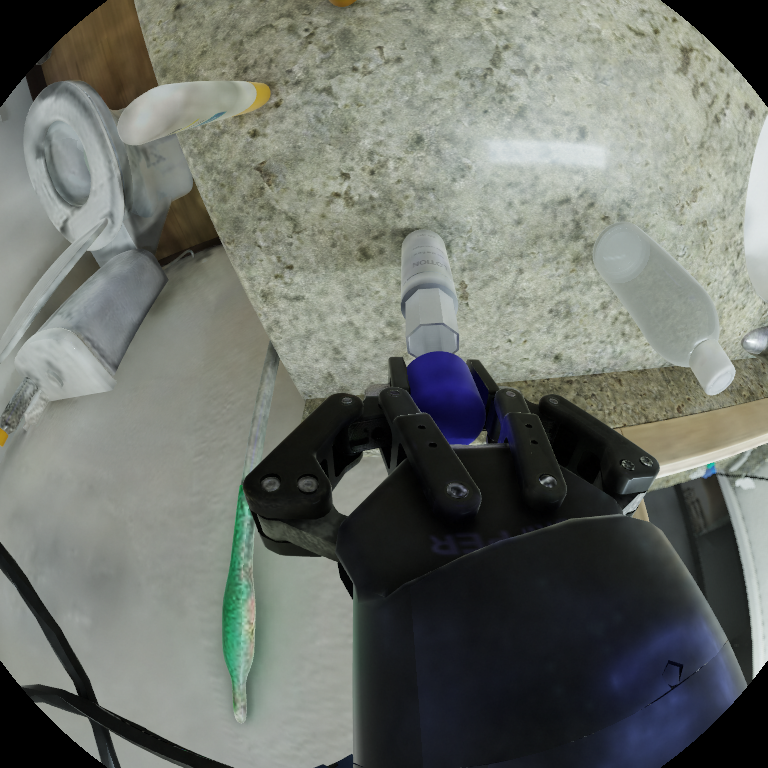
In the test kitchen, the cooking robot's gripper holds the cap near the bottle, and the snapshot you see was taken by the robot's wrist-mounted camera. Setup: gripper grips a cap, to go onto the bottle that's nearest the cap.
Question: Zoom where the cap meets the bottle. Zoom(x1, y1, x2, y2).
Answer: zoom(280, 260, 500, 480)
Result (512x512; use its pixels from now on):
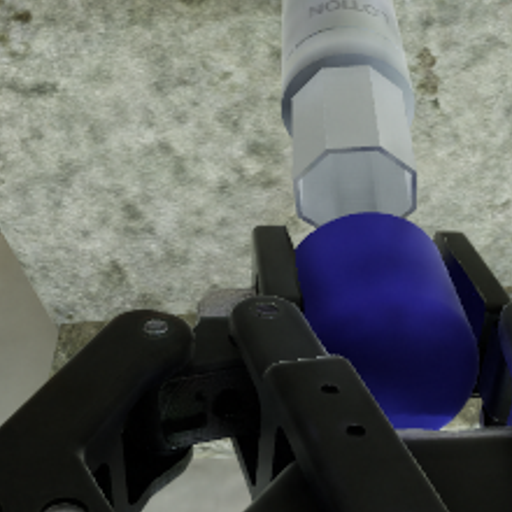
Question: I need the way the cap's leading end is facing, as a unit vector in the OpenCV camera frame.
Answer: [-0.02, -0.56, 0.83]
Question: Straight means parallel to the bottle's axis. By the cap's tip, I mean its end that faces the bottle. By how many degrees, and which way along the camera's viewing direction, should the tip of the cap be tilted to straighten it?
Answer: 15° toward the camera
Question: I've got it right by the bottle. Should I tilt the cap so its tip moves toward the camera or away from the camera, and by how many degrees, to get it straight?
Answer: Tip toward the camera, 15°
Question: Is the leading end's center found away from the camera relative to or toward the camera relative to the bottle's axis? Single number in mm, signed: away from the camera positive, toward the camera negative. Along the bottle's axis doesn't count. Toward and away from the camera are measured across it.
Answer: 7.1
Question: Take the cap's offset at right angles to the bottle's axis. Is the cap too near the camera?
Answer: No
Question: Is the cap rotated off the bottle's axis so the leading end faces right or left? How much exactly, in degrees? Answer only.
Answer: Left, 6°
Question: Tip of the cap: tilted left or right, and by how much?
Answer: Left by 6°
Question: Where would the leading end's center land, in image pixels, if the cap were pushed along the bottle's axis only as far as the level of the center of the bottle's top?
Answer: (357, 217)
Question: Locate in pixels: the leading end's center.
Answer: (363, 285)
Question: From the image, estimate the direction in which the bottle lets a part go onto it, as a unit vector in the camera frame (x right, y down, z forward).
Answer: [0.04, -0.76, 0.65]
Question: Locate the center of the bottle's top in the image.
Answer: (355, 195)
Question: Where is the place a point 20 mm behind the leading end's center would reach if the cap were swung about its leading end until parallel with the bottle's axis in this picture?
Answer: (369, 360)
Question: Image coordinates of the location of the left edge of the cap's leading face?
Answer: (281, 297)
